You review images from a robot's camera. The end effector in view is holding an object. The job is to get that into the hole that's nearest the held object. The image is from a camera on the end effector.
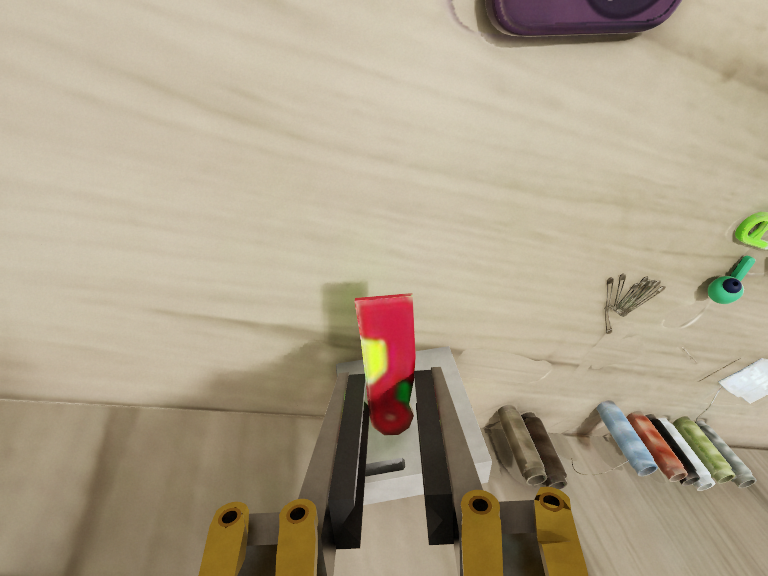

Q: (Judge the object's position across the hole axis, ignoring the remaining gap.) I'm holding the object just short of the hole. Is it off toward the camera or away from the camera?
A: It's off away from the camera.
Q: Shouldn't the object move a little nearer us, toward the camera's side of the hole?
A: Yes
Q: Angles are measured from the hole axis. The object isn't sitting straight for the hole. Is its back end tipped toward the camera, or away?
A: Away
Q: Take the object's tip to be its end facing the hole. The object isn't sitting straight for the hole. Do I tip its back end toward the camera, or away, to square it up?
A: Toward
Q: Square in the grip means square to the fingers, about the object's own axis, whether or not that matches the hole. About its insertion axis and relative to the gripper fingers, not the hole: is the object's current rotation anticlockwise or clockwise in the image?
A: anticlockwise
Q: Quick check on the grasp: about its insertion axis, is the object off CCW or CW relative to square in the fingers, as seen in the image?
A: CCW
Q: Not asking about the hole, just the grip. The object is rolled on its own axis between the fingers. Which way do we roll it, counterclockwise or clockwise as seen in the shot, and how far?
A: Clockwise, 6°
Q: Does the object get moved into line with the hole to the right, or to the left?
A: left
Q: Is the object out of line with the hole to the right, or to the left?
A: right
